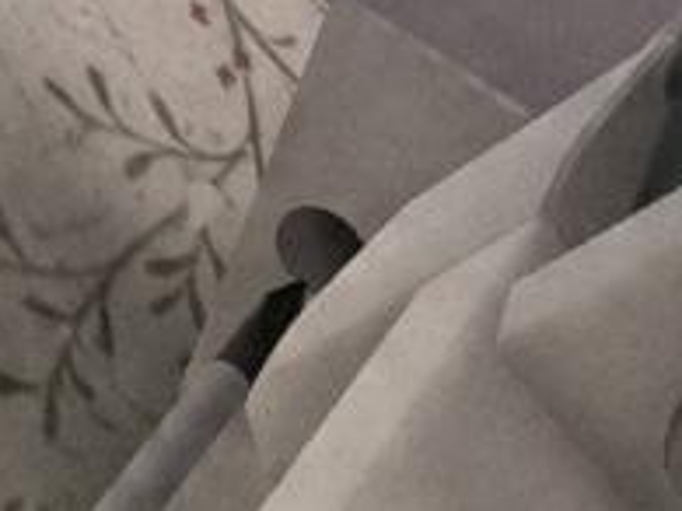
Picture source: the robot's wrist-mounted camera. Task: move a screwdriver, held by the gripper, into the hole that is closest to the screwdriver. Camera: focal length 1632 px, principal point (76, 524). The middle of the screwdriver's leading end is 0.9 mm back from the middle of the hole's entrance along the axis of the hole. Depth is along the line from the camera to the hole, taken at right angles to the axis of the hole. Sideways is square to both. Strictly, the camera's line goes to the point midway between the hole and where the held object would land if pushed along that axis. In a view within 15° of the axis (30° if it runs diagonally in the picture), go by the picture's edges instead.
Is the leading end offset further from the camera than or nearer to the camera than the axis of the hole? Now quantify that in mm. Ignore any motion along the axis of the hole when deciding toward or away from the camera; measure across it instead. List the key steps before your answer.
Leading end at (302, 283), hole at (321, 253)
Gap along the axis ≈ 0.9 mm
Pushed straight in, it lands at (307, 279)
Its miss has a component of 28.2 px further from the camera
Scale that way ≈ 7.07 px/mm
Offset = 28.2 / 7.07 = 4.0 mm
Answer: 4.0 mm further

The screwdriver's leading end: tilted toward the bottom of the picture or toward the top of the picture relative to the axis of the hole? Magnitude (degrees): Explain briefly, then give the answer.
Leading end at (302, 283)
20 mm back along its center line: (199, 417)
If it were straight, that would be at (193, 389)
The difference has a component of 24.1 px toward the bottom of the picture
At about 10.33 px/mm, that's 24.1 / 10.33 = 2.3 mm
Its tail end leans asin(2.3 / 20) = 7° that way, so its leading end points toward the top of the picture
Answer: 7 deg up

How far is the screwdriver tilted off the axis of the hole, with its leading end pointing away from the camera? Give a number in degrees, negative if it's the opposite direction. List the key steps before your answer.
If it were straight, the screwdriver would be seen about 46° from end-on
It's seen about 54° from end-on
Its tail end leans 54 - 46 = 8° further from the camera, so its leading end points nearer to the camera
Answer: -8
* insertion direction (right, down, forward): [0.60, -0.59, 0.54]
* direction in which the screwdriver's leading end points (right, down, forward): [0.56, -0.71, 0.42]
